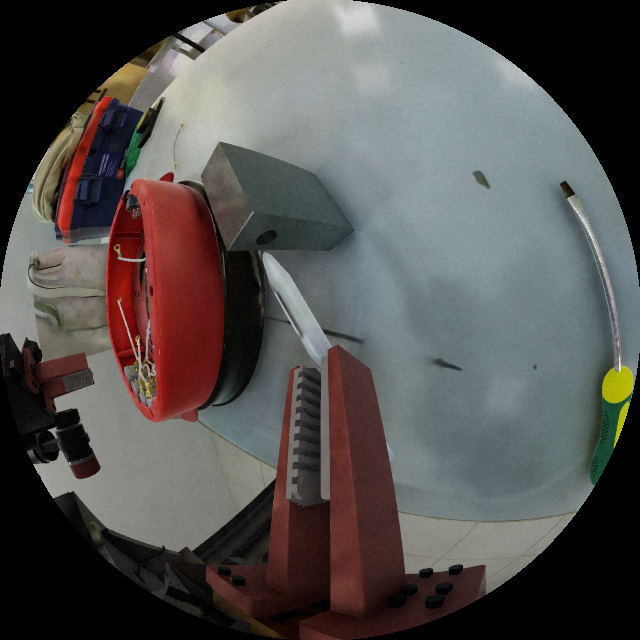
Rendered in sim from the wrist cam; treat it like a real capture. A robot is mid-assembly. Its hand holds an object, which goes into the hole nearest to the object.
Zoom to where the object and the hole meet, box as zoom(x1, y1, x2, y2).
zoom(220, 200, 360, 340)
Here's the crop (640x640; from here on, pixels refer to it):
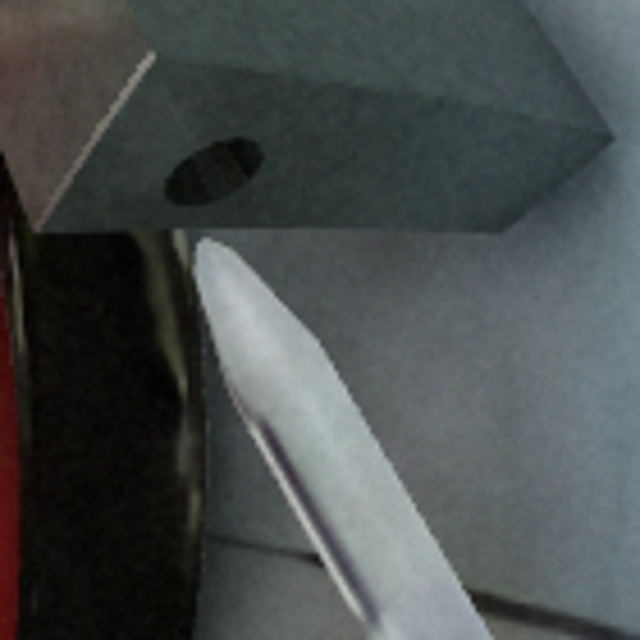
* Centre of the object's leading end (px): (202, 241)
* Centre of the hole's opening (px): (214, 173)

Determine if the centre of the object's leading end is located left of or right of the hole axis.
Left

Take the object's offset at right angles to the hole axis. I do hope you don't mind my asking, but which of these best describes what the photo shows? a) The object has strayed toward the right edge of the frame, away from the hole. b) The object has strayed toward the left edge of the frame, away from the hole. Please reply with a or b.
b

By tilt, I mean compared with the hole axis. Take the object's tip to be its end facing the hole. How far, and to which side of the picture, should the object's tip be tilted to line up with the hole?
3° to the right

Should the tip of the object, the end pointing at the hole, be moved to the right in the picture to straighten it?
Yes
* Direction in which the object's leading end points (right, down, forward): [-0.51, -0.86, 0.11]

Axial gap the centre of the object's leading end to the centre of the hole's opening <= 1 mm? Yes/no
No
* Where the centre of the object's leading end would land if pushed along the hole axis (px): (184, 203)
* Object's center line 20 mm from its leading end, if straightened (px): (303, 446)
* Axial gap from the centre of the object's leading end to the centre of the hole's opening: 4.1 mm
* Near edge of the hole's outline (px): (202, 147)
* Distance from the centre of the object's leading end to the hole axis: 4.1 mm
